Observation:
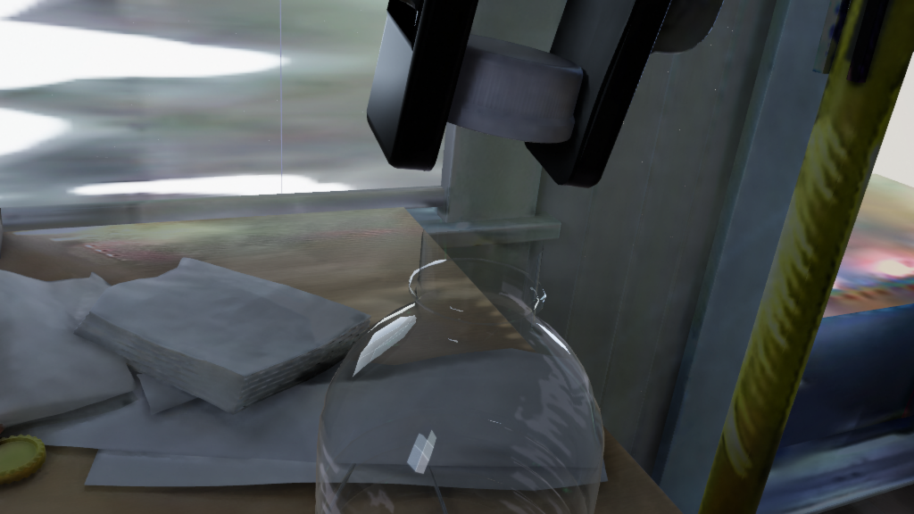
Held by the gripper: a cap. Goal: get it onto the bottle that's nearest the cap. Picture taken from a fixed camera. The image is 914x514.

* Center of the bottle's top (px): (478,283)
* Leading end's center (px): (492,117)
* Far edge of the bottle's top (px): (481,255)
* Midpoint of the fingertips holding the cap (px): (481,159)
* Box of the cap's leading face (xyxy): [414, 95, 570, 143]
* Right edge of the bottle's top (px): (547,291)
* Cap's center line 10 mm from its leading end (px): (506,61)
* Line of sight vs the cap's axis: 79°
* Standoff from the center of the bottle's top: 33.9 mm
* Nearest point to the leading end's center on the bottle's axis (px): (497,115)
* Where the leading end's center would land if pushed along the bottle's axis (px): (473,287)
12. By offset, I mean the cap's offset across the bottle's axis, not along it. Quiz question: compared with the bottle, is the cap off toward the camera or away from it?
Toward it
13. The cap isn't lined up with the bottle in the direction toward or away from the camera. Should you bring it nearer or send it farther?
Farther
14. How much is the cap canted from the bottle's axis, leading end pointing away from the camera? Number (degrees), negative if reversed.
-2
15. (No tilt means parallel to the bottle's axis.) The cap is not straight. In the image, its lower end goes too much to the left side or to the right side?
left
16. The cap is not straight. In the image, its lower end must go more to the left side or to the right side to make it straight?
right
